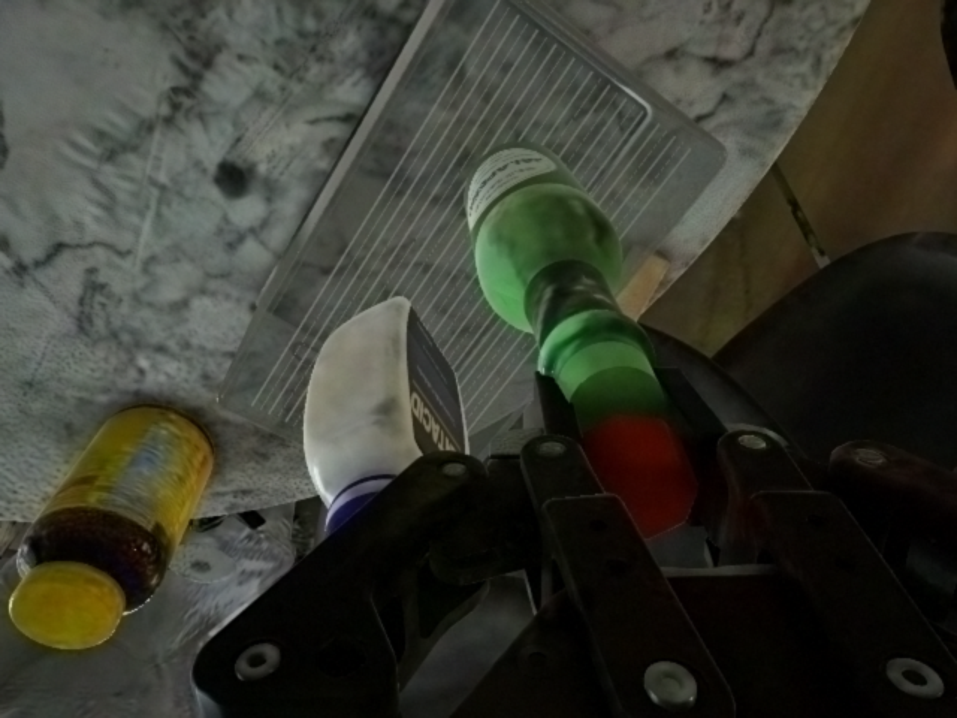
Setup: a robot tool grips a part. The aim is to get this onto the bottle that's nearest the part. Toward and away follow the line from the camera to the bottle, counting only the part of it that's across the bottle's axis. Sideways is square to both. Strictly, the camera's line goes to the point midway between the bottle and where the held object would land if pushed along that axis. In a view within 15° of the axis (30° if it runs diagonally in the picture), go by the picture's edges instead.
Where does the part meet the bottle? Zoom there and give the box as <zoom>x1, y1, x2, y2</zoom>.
<zoom>500, 300, 730, 530</zoom>
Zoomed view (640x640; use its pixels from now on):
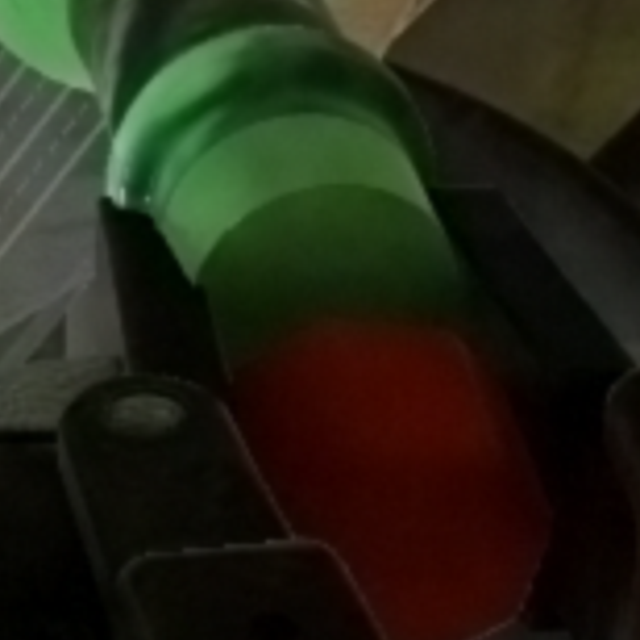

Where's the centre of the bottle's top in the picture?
x=323, y=303

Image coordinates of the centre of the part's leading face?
x=353, y=436

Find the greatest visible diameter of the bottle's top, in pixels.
279

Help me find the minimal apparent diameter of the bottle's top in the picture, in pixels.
224

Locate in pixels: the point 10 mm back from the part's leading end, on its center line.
x=380, y=534

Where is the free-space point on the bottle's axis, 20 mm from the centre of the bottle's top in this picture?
x=395, y=460

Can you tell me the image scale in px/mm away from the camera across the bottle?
10.3

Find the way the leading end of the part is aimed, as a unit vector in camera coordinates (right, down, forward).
[-0.02, -0.59, 0.81]

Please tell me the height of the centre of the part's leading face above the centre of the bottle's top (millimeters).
8.1

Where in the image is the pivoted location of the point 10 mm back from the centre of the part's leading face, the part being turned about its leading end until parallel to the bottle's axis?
x=390, y=521

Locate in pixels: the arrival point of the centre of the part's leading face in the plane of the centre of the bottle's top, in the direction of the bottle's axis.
x=327, y=375

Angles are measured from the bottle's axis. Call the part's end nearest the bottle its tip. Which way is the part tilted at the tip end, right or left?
Right

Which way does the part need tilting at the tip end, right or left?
Left

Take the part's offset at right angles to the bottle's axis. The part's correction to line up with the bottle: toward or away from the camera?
Toward

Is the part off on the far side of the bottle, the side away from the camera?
Yes

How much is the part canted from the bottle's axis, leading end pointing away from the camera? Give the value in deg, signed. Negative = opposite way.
-5.1

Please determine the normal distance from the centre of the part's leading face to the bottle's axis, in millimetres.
7.1
